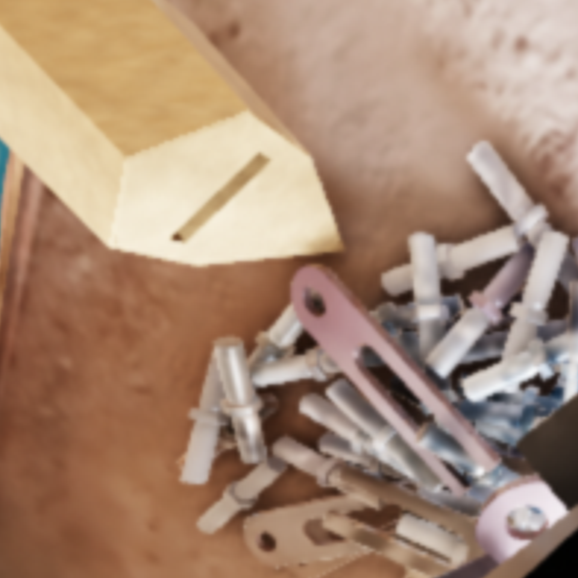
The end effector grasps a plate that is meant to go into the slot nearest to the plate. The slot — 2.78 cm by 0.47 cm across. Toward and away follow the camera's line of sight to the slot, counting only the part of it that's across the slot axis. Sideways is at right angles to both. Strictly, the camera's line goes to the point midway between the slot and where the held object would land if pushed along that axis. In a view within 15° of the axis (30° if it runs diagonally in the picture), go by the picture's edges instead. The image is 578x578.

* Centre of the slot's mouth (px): (221,198)
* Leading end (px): (497,491)
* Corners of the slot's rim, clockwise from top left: (168,238), (259,151), (272,160), (185,243)
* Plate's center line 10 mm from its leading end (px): (526,519)
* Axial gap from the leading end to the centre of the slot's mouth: 88 mm
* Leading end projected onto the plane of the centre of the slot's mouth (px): (192,163)
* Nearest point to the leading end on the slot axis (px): (489,487)
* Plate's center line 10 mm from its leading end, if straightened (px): (527,524)
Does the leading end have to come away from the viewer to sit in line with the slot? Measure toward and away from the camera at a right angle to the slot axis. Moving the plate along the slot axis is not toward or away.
Yes
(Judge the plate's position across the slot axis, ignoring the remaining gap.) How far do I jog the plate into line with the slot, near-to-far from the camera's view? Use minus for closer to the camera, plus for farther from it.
+13 mm
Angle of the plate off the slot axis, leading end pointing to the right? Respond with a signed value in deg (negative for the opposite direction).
-3
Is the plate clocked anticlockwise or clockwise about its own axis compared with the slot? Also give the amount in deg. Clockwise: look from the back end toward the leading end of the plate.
Anticlockwise, 9°
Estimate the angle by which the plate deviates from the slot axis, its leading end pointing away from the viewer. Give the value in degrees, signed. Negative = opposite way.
-14
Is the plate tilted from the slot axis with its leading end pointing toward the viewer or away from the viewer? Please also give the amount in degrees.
Toward, 14°
